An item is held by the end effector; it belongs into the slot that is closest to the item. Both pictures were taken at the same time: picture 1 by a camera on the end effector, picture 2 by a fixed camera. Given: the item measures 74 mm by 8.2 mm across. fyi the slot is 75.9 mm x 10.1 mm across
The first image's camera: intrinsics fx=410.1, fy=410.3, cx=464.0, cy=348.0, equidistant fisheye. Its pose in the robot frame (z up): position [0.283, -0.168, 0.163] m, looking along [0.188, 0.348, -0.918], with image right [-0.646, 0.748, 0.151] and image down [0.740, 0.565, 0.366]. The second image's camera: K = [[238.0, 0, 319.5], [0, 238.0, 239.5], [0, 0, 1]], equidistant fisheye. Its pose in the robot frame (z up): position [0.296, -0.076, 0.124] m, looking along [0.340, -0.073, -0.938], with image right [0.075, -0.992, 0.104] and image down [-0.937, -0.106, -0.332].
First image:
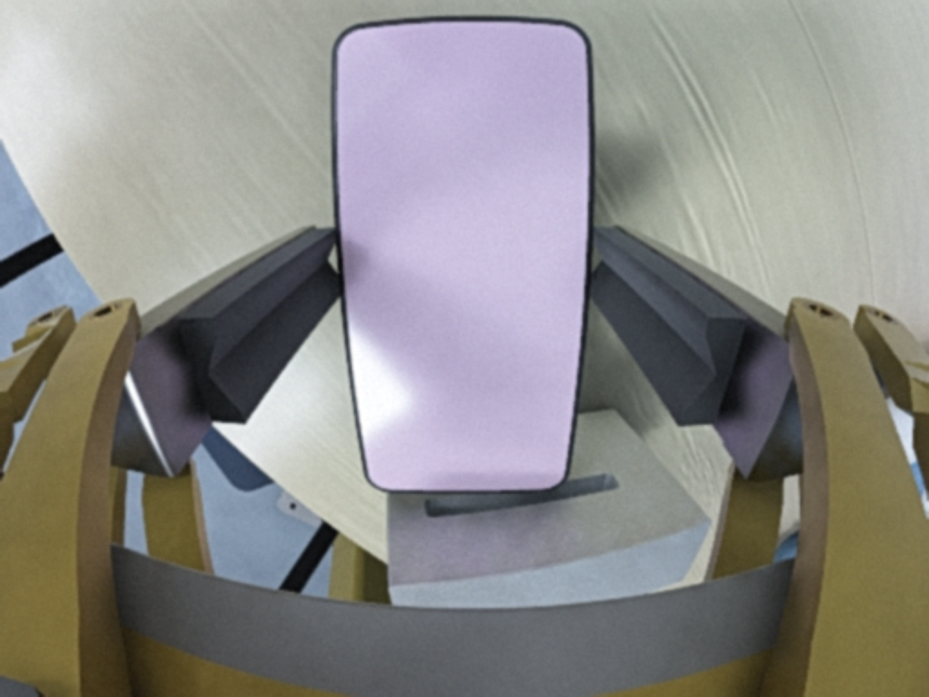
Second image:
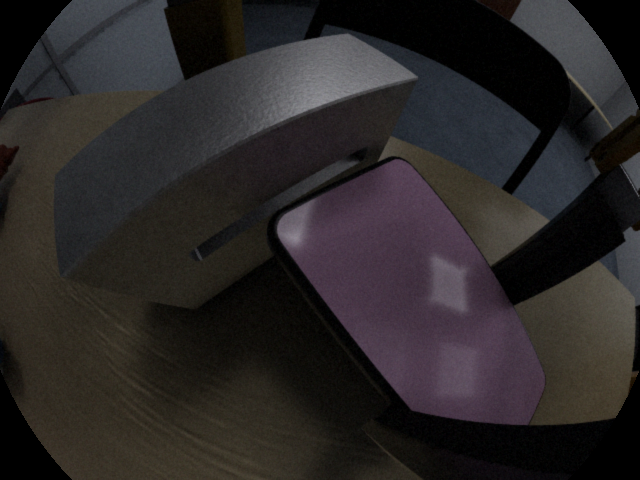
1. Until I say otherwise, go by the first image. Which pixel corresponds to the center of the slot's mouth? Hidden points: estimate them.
(526, 496)
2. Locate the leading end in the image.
(466, 489)
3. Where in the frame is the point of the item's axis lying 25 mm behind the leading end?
(466, 432)
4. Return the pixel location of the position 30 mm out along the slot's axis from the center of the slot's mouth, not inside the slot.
(532, 430)
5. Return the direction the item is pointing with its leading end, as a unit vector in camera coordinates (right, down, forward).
[0.01, 0.94, 0.35]
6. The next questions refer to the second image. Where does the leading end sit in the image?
(341, 181)
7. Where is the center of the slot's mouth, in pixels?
(287, 197)
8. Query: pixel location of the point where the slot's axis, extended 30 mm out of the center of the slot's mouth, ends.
(342, 267)
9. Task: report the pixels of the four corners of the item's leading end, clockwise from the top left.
(267, 213), (395, 152), (388, 163), (266, 225)
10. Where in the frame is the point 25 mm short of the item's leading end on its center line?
(383, 232)
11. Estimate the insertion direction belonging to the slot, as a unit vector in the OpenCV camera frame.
[-0.60, -0.77, 0.21]
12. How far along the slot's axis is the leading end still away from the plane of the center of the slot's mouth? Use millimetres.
4 mm
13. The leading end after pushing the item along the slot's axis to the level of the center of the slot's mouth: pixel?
(335, 174)
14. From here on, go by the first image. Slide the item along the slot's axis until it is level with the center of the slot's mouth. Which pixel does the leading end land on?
(466, 497)
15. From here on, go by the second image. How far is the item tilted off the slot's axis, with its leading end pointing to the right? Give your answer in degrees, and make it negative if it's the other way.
0.8
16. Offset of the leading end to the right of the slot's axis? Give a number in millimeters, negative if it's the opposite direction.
19
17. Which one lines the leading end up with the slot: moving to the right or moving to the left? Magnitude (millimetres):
19 mm left
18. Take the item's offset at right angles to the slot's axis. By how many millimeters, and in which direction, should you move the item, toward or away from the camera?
12 mm toward the camera
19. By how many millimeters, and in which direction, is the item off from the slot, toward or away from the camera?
12 mm away from the camera
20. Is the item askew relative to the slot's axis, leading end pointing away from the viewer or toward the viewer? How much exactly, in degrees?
1.0° toward
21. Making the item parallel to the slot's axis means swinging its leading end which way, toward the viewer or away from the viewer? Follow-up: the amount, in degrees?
1.0° away
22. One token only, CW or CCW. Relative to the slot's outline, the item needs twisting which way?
CCW
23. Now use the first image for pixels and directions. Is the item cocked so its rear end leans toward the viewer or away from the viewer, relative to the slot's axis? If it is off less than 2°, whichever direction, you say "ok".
ok
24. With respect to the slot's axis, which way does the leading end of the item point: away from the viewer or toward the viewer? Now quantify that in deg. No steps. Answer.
1.3° toward
